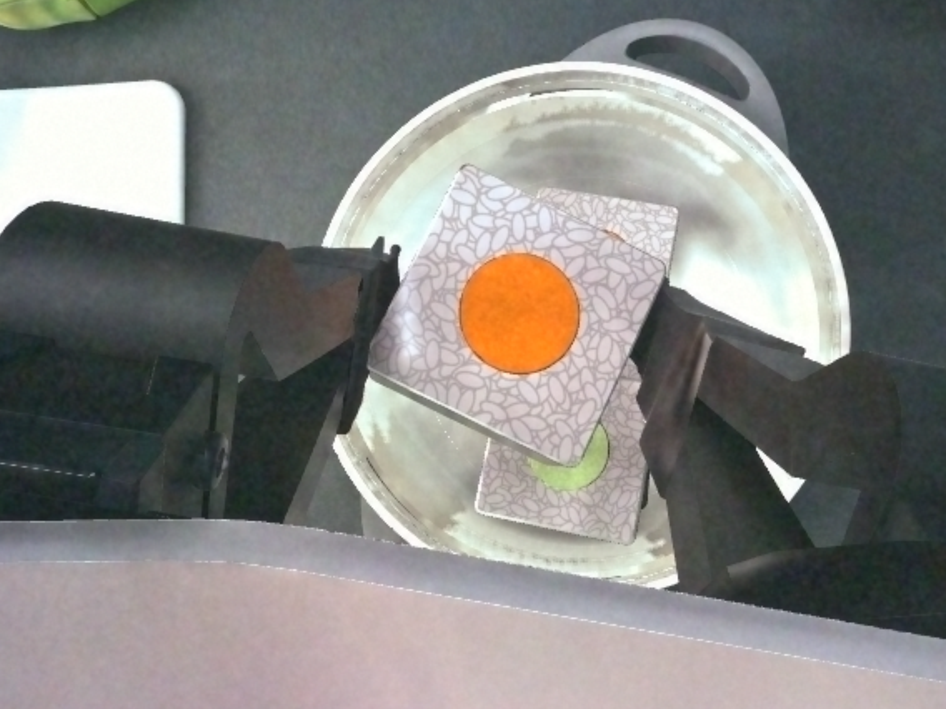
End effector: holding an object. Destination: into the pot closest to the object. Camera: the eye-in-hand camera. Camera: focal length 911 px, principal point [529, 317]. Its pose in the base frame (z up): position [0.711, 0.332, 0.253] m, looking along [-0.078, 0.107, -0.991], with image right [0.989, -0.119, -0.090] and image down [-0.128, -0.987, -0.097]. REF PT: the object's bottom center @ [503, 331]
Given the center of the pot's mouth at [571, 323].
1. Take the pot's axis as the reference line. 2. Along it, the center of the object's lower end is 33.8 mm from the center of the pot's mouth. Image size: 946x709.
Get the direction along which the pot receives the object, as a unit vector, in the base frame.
[0.00, 0.00, -1.00]
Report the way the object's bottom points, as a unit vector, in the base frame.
[-0.23, 0.00, -0.97]
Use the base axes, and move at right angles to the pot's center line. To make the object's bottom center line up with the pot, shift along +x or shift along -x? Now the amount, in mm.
10.9 mm +x
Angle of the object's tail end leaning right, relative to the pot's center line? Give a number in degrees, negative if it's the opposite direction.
+13
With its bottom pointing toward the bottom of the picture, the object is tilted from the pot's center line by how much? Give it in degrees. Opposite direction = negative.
+2
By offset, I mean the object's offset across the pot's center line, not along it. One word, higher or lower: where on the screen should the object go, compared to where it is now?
higher
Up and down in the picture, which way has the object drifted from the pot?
Down
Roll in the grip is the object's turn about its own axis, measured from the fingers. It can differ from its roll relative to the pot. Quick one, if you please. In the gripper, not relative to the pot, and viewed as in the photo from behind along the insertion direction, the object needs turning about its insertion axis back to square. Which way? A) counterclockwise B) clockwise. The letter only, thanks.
A
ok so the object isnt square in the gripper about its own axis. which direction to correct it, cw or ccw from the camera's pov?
ccw
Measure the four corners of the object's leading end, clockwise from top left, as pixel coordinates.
[455, 197], [636, 287], [553, 469], [363, 377]
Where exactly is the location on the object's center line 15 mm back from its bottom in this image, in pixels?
[513, 321]
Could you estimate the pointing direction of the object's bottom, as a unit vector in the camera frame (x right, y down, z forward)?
[-0.14, 0.13, 0.98]
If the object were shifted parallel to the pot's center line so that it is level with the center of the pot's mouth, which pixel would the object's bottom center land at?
[522, 344]
